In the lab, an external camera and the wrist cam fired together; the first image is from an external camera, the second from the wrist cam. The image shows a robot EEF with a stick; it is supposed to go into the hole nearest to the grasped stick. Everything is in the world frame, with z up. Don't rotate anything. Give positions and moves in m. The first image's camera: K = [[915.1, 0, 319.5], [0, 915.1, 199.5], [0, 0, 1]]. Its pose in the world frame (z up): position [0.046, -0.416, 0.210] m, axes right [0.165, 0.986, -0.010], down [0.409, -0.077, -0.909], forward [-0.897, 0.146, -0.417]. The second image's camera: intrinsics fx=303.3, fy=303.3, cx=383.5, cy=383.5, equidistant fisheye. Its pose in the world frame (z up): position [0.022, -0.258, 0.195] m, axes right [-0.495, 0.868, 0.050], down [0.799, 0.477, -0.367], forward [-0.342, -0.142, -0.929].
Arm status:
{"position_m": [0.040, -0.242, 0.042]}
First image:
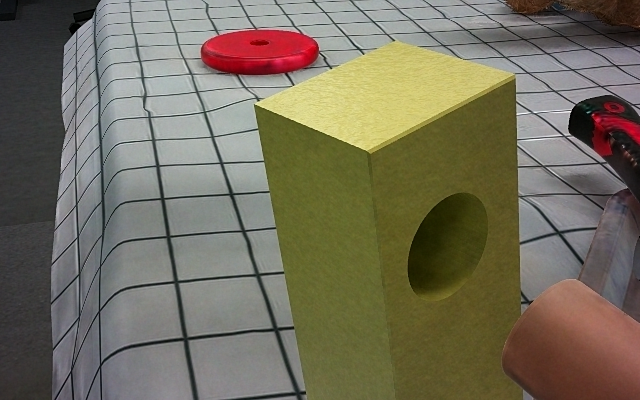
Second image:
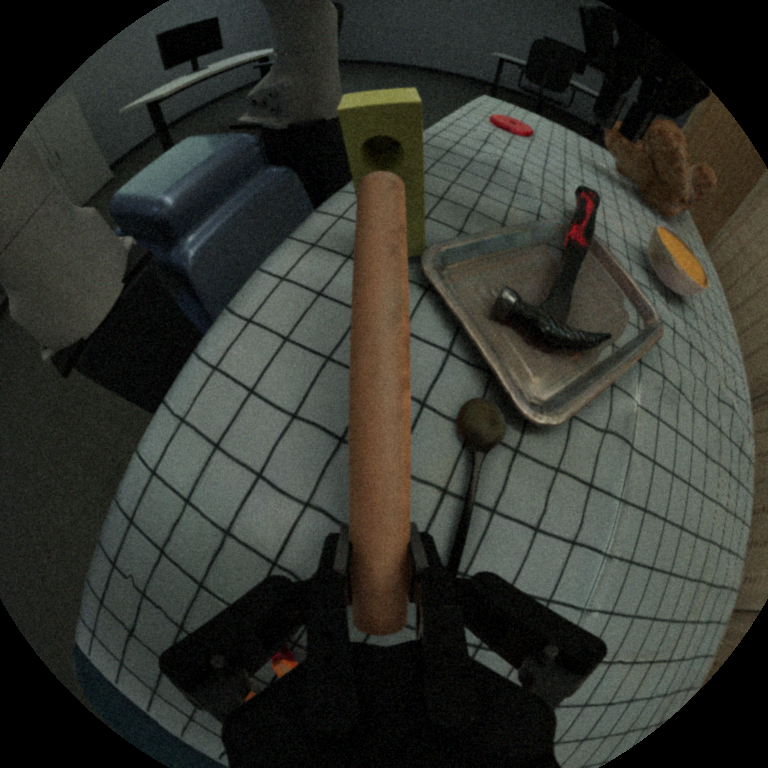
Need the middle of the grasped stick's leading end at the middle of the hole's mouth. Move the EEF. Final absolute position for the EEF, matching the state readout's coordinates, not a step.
[0.015, -0.257, 0.051]
